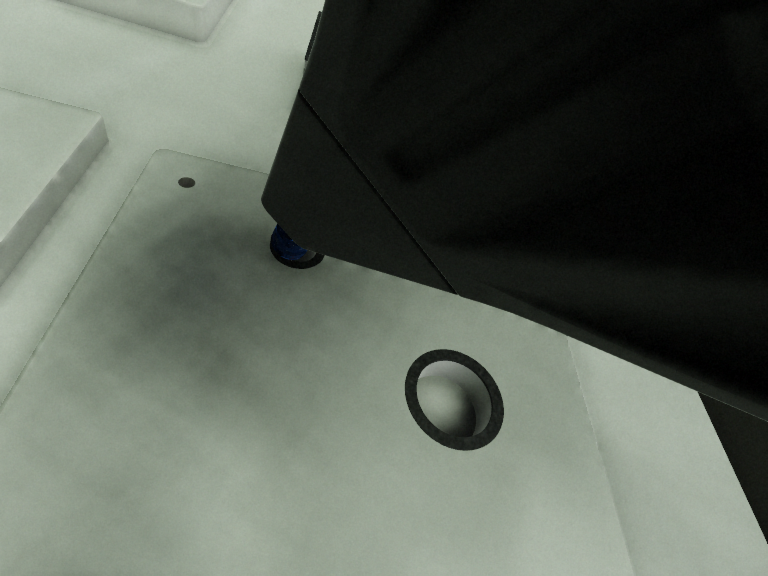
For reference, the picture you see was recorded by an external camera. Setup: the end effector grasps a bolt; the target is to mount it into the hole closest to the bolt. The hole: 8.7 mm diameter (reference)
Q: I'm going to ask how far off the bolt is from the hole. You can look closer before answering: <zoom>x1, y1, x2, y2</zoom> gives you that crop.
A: <zoom>240, 200, 350, 310</zoom>
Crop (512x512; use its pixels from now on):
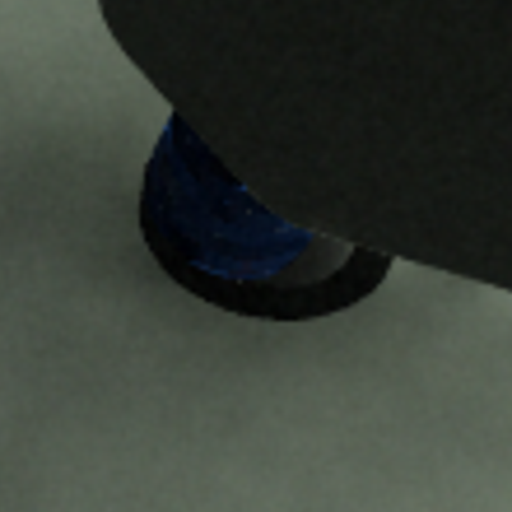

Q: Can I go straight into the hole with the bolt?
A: No. Tilt the bolt's back end 10.5 degrees to the left and 10.7 degrees further from the camera, pivoting on its leading end. Shift the bolt 2.1 mm to the right and 5.2 mm further from the camera. Then slide it straight in.
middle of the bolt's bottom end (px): (227, 205)
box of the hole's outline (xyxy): [182, 156, 356, 287]
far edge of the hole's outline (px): (281, 159)
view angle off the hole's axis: 42.6 degrees
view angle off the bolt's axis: 33.4 degrees
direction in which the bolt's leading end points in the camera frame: [-0.45, 0.40, 0.80]
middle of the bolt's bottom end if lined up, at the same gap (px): (287, 137)
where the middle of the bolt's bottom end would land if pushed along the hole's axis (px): (213, 288)
